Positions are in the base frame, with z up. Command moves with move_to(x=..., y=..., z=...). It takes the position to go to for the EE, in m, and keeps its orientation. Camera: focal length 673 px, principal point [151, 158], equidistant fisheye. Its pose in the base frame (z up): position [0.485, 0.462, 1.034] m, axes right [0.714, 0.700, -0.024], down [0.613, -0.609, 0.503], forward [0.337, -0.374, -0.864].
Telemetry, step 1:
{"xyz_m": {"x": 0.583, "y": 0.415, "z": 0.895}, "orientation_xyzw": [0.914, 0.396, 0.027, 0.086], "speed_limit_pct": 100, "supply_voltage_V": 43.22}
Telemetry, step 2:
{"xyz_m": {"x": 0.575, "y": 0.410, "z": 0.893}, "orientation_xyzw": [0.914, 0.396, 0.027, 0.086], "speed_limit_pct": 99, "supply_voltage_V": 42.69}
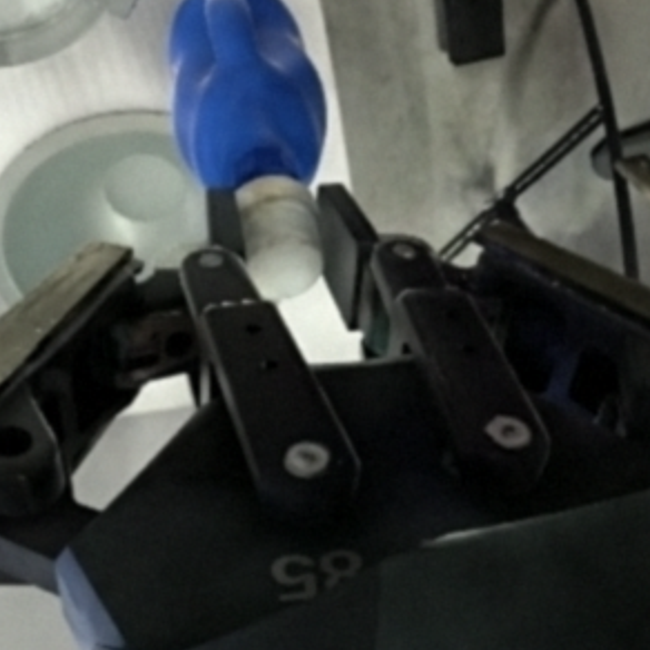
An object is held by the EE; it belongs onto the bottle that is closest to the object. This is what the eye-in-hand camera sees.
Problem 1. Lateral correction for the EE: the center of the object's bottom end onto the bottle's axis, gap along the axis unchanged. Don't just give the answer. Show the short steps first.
Now at {"x": 0.575, "y": 0.410, "z": 0.893}
Move by {"x": 0.002, "y": -0.001, "z": 0.000}
x: 0.575 + 0.002 = 0.577
y: 0.410 - 0.001 = 0.409
z: 0.893 + 0.000 = 0.893
Final answer: move_to(x=0.577, y=0.409, z=0.893)
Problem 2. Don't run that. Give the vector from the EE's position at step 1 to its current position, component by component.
{"x": -0.008, "y": -0.005, "z": -0.002}
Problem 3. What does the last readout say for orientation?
[0.914, 0.396, 0.027, 0.086]
